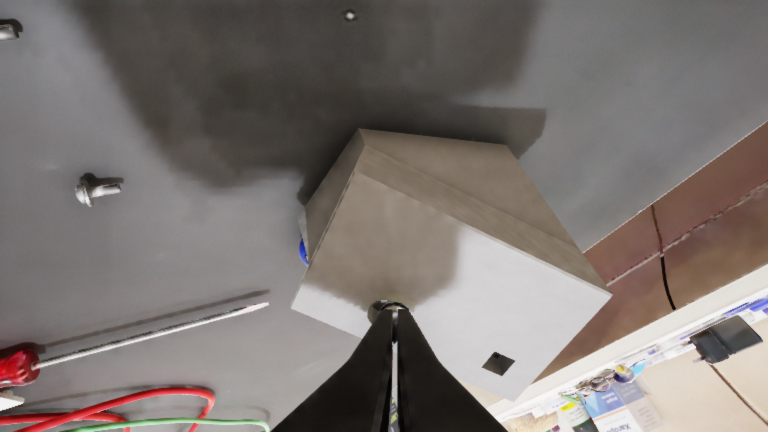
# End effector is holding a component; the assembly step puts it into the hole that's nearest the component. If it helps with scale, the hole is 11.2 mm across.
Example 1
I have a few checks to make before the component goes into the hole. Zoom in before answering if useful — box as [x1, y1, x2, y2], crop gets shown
[340, 260, 440, 360]
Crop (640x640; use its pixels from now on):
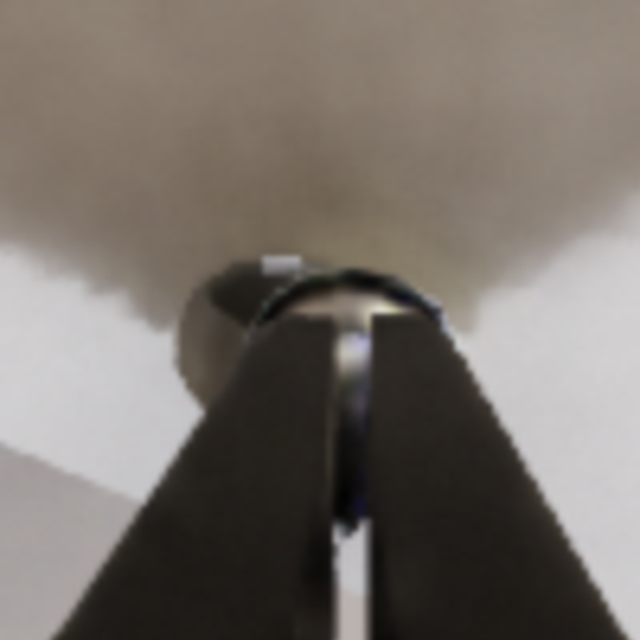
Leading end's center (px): (354, 341)
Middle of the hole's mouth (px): (287, 351)
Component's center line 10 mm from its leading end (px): (342, 487)
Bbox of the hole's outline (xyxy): [173, 257, 401, 442]
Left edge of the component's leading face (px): (245, 330)
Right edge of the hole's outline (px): (404, 363)
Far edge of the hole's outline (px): (279, 442)
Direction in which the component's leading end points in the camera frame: [0.08, -0.40, 0.91]
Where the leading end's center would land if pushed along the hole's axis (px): (356, 316)
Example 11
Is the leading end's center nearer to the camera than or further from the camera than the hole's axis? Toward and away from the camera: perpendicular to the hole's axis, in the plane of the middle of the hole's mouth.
Nearer
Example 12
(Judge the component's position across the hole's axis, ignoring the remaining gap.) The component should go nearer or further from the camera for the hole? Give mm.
Further, 2.5 mm.
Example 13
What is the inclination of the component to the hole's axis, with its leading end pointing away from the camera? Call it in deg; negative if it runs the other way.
1
